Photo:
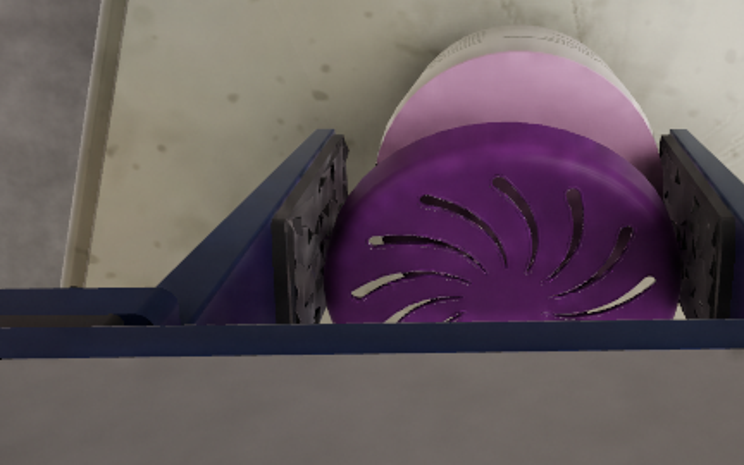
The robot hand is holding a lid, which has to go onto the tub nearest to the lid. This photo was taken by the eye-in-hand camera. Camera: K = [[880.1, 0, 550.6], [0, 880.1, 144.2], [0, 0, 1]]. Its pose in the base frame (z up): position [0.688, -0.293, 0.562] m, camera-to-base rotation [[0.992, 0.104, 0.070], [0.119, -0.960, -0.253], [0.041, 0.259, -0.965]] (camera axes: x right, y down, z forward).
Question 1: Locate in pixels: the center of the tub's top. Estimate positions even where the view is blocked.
x=519, y=196
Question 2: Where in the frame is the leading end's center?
x=504, y=269
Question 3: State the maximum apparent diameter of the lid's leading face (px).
348
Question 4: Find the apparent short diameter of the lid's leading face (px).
267
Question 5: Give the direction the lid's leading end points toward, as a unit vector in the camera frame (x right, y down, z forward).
[-0.05, -0.54, 0.84]
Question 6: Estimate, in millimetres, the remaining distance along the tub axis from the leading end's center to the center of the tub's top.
15.1 mm
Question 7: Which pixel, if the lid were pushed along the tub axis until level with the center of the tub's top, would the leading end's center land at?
x=505, y=239
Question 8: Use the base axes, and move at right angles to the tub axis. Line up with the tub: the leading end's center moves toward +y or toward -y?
+y
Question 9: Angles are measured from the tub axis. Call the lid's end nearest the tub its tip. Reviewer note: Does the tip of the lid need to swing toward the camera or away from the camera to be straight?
The tip needs to swing 17.5° away from the camera.
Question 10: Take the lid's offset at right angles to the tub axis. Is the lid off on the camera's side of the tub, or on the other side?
the other side
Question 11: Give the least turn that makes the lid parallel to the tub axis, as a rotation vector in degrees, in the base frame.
[-17, -3, 0]
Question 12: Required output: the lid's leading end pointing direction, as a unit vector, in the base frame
[-0.05, 0.30, -0.95]
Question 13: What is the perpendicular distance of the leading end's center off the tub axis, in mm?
9.3
